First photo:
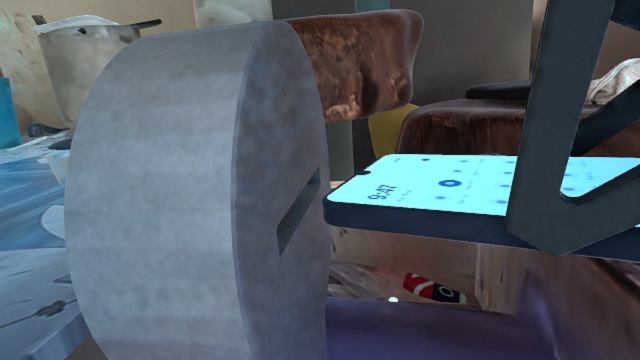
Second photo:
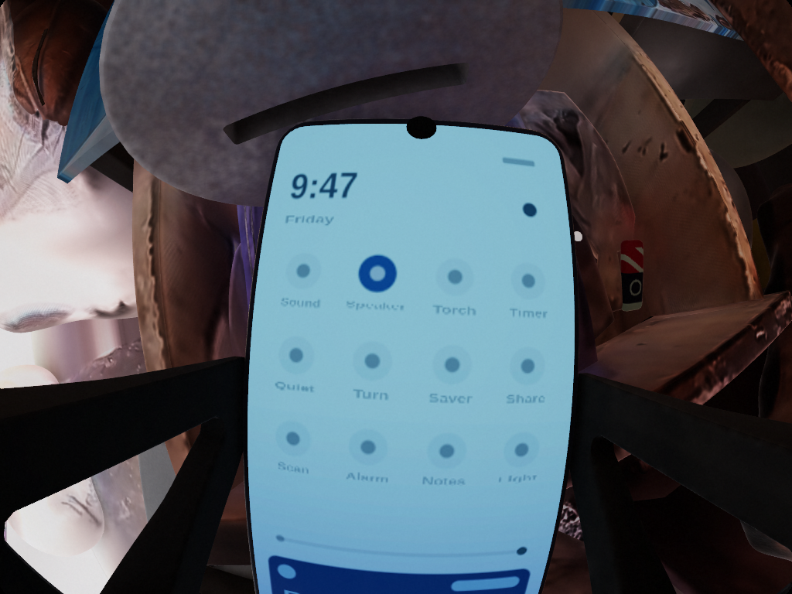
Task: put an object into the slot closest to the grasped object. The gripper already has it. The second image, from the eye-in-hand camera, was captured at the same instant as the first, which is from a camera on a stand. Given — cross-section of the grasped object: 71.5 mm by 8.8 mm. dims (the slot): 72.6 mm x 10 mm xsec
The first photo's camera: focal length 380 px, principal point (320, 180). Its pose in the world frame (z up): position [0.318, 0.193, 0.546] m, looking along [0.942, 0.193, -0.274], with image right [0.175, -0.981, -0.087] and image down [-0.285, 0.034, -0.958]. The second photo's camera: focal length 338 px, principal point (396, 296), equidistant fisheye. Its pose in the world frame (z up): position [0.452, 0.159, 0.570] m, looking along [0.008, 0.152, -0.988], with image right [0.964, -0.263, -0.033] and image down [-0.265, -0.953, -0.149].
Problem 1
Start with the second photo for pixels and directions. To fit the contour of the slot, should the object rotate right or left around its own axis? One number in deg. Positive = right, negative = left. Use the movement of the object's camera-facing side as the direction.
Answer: 0
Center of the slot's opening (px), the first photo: (303, 201)
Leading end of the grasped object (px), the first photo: (355, 182)
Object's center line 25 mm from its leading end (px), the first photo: (414, 185)
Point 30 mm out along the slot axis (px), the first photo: (381, 199)
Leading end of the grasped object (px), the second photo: (421, 126)
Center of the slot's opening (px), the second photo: (346, 96)
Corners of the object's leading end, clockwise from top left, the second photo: (293, 119), (548, 129), (537, 147), (302, 138)
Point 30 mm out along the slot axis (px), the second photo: (371, 182)
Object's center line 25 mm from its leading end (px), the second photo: (418, 215)
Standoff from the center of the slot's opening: 18.9 mm
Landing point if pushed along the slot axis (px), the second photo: (401, 78)
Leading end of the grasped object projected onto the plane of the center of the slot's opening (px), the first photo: (311, 183)
